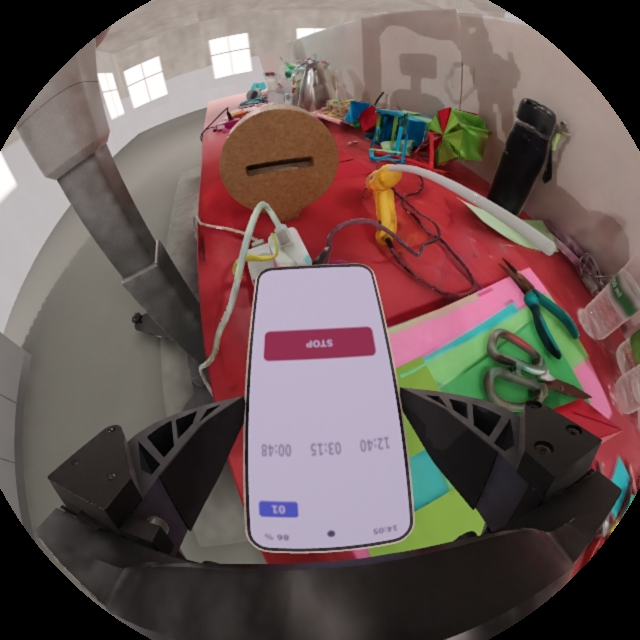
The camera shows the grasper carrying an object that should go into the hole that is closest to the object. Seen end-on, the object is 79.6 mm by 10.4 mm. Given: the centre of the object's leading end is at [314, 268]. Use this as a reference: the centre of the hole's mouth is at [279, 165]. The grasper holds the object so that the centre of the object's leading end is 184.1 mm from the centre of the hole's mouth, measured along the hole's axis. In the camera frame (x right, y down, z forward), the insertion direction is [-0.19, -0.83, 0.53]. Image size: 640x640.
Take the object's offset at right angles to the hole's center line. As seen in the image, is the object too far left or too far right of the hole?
Too far right

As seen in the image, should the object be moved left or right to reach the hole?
Left

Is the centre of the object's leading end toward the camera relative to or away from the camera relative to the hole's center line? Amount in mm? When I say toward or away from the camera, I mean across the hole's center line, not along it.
5 mm away

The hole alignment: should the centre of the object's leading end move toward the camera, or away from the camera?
toward

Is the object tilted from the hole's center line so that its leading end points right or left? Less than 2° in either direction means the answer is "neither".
right

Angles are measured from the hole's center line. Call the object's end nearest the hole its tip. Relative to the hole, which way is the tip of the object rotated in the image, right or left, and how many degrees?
Right, 8 degrees
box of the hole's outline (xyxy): [244, 156, 313, 176]
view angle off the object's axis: 46°
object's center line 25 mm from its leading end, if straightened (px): [321, 296]
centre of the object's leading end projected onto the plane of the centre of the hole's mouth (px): [288, 167]
